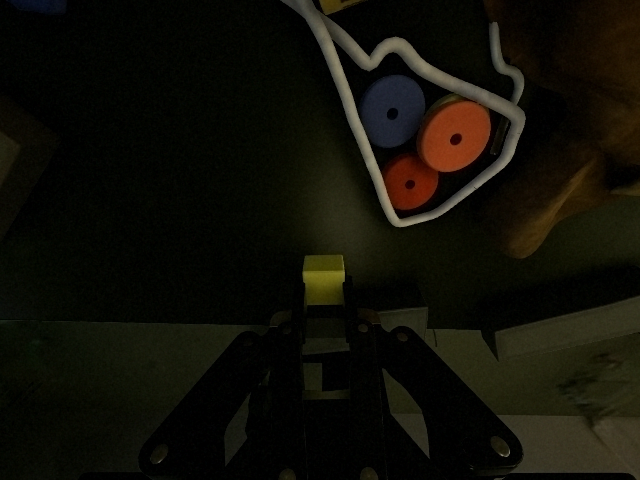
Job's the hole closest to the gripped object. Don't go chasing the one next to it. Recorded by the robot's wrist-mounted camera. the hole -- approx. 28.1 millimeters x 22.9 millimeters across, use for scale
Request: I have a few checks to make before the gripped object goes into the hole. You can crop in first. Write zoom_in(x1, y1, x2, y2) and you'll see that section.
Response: zoom_in(270, 240, 370, 340)
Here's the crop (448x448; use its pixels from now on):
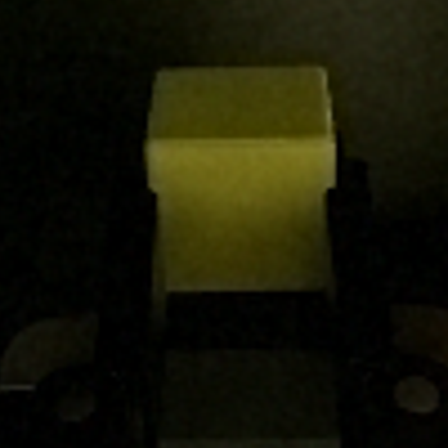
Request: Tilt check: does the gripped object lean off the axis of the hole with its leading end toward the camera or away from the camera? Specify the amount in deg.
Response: Toward, 6°
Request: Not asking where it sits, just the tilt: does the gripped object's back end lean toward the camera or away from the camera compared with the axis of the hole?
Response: Away
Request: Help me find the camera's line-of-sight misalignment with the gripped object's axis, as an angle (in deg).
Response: 51°
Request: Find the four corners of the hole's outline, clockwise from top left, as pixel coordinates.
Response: (153, 198), (309, 195), (316, 292), (143, 295)
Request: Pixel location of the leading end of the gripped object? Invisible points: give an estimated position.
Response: (245, 248)
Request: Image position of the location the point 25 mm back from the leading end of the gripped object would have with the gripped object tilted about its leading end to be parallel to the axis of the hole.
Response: (240, 127)
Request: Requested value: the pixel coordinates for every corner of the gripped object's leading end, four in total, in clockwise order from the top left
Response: (166, 207), (325, 204), (334, 293), (156, 296)
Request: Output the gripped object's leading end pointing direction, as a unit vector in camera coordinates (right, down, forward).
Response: [0.04, 0.89, 0.44]
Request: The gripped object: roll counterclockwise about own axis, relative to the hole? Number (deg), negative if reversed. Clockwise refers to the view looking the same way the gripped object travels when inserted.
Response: 0
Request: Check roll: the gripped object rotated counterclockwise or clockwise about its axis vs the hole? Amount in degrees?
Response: 0°
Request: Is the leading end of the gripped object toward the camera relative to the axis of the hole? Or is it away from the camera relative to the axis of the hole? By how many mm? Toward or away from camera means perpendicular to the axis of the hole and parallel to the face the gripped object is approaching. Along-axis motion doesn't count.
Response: Toward, 8.0 mm
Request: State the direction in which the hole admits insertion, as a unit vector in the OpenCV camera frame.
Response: [0.04, 0.85, 0.53]
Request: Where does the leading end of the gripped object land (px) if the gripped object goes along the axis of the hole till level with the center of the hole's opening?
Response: (247, 277)
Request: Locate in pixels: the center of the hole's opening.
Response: (230, 243)
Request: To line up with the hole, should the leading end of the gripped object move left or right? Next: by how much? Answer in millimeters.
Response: Left, 2.4 mm
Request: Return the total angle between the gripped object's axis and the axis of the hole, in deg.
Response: 6°
